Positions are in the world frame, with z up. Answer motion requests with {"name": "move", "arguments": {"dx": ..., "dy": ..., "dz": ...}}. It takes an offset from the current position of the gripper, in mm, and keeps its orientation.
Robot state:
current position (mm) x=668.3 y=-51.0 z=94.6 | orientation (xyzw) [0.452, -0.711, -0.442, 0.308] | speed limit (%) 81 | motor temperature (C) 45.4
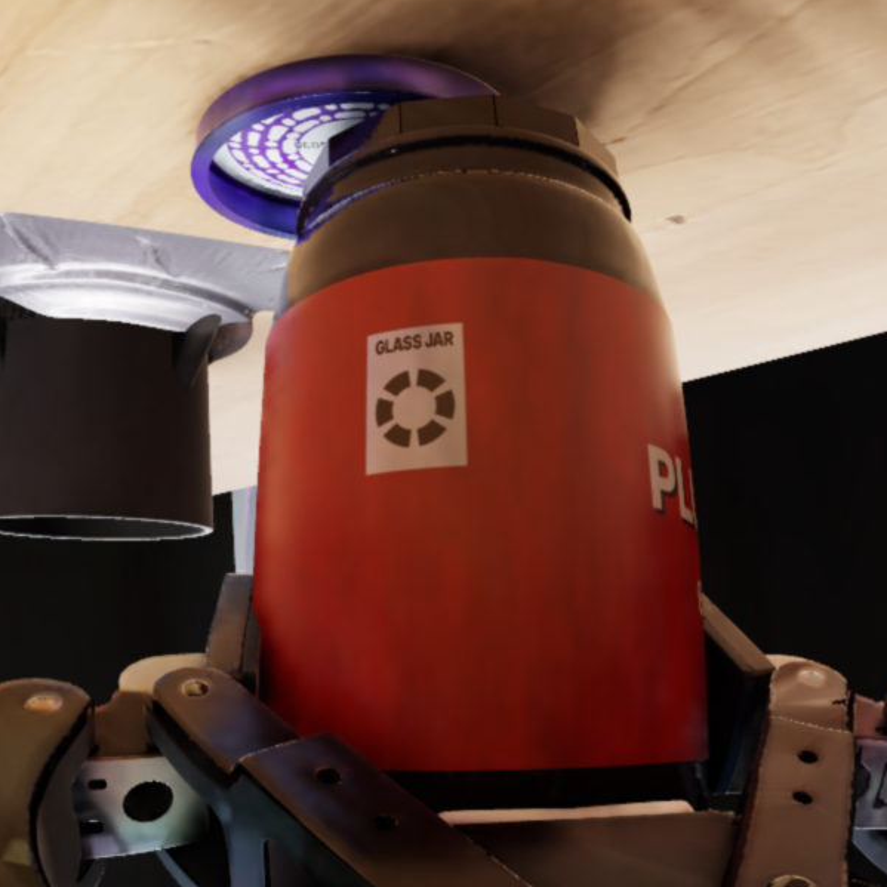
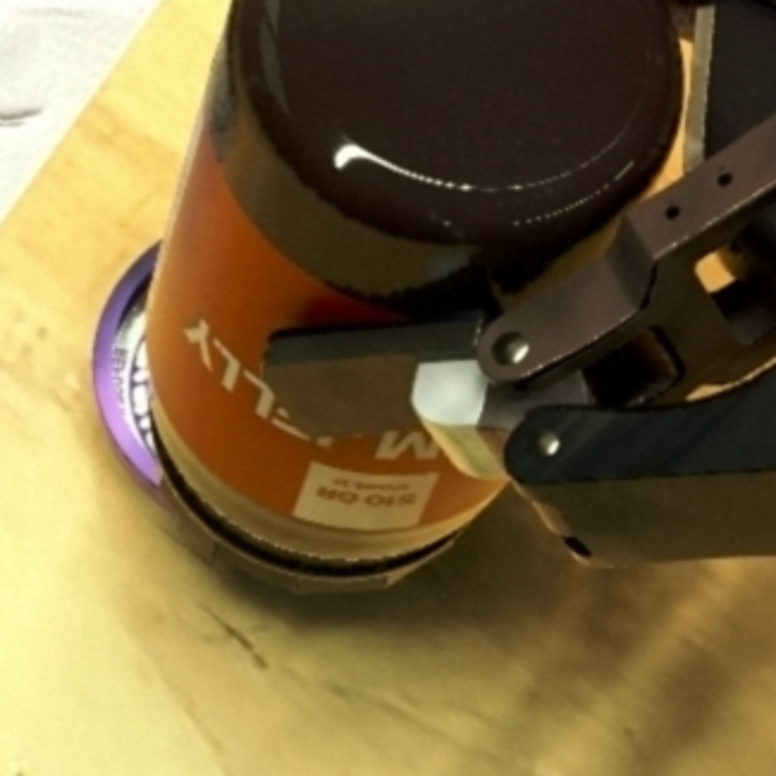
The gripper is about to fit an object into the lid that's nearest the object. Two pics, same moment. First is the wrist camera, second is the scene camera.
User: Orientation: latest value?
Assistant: [0.452, -0.711, -0.442, 0.308]

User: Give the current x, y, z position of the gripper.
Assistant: x=668.3 y=-51.0 z=94.6

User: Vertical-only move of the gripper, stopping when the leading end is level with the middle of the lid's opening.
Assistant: {"name": "move", "arguments": {"dx": 0.0, "dy": 0.0, "dz": -6.0}}
